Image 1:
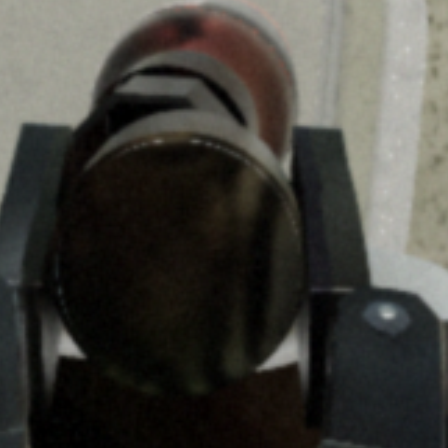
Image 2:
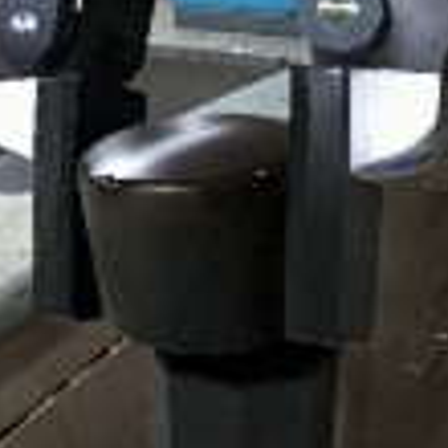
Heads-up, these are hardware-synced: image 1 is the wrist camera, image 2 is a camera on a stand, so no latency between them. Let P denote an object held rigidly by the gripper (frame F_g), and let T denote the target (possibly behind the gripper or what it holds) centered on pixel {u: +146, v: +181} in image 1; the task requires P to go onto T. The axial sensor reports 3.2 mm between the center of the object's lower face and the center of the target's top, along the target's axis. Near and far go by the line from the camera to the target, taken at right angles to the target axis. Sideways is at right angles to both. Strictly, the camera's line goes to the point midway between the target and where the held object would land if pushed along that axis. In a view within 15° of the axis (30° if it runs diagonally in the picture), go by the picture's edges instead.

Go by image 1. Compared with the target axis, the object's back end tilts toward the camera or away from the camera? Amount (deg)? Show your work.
Leading end at [184, 224]
20 mm back along its center line: [180, 257]
If it were straight, that would be at [167, 263]
The difference has a component of 11.3 px toward the camera
At about 7.45 px/mm, that's 11.3 / 7.45 = 1.5 mm
Its back end leans asin(1.5 / 20) = 4° that way, so its leading end points away from the camera
Answer: toward, 4°

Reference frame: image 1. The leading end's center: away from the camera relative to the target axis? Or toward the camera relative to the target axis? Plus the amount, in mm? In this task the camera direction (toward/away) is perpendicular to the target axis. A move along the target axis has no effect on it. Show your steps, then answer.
Image 1: leading end at [184, 224], target at [146, 181]
Image 2: leading end at [216, 300], target at [241, 341]
Let g be the gap along the axis, d the offset away from image 1's camera, and s the offset to the right in image 1
s ≈ 8.1 mm
In image 1 it looks 1.9 mm out along the axis: 0.26 g + 0.96 d - 0.09 s = 1.9
In image 2 it looks 6.4 mm out along the axis: 0.88 g + 0.31 d + 0.36 s = 6.4
Solving: g = 3.3 mm, d = 1.8 mm
Answer: away, 1.8 mm

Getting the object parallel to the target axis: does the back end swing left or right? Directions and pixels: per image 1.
left
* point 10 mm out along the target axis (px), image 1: [136, 197]
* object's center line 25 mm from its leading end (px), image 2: [194, 147]
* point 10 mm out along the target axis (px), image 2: [241, 281]
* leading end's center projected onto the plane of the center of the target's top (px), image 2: [216, 318]
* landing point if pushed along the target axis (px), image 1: [186, 218]

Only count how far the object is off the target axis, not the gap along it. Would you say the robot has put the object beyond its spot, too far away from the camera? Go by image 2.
Yes
